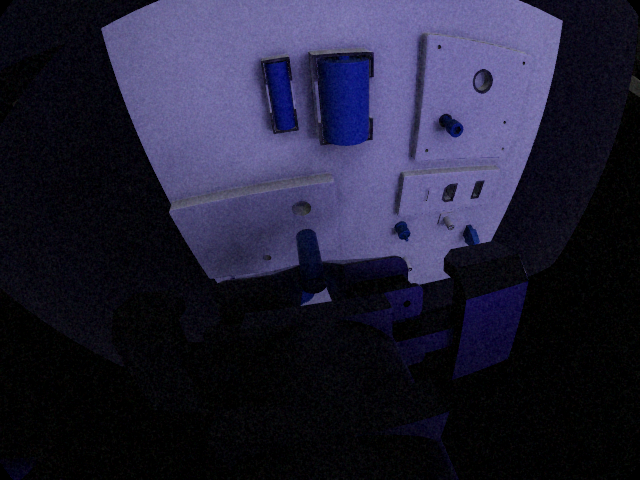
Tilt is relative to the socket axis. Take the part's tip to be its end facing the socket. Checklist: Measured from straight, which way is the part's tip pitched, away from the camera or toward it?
The tip is pitched 4.9° away from the camera.

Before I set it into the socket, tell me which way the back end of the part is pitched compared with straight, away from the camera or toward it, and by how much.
Toward the camera by 4.9°

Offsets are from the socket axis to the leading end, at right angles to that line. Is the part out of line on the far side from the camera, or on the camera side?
On the camera side, 2.3 mm.
